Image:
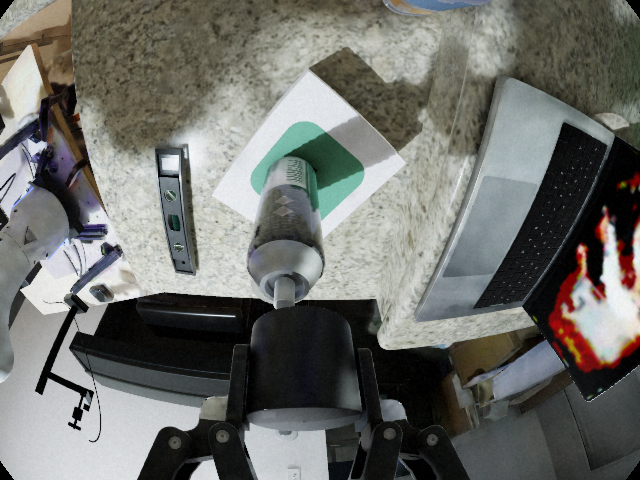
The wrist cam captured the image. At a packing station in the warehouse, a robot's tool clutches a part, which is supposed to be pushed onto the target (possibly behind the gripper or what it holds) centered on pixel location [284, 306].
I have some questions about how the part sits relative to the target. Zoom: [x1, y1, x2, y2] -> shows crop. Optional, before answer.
[200, 270, 370, 440]
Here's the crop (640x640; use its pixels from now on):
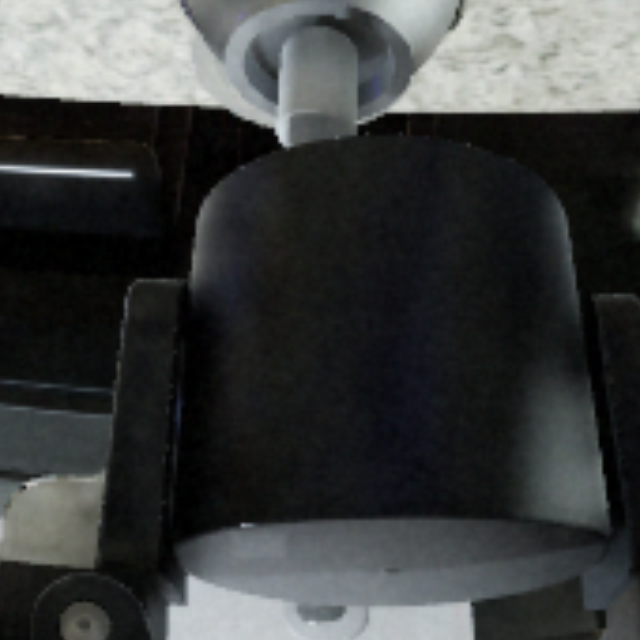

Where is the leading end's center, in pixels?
(382, 242)

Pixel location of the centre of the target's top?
(316, 138)

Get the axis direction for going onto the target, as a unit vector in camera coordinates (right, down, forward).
[-0.06, -0.63, 0.77]

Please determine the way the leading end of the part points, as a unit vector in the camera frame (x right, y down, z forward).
[-0.06, -0.63, 0.78]

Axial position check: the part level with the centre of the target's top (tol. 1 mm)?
No

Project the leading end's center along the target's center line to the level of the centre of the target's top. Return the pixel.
(379, 146)

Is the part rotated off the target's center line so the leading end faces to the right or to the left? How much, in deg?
0°

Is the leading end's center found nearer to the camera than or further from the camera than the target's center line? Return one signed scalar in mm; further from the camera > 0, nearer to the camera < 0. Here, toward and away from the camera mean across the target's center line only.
2

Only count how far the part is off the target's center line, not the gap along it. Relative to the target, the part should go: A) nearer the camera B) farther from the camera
A

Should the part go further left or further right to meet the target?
left

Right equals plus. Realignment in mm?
-9 mm

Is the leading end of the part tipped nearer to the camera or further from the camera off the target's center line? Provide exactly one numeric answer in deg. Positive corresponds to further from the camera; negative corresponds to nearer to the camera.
0
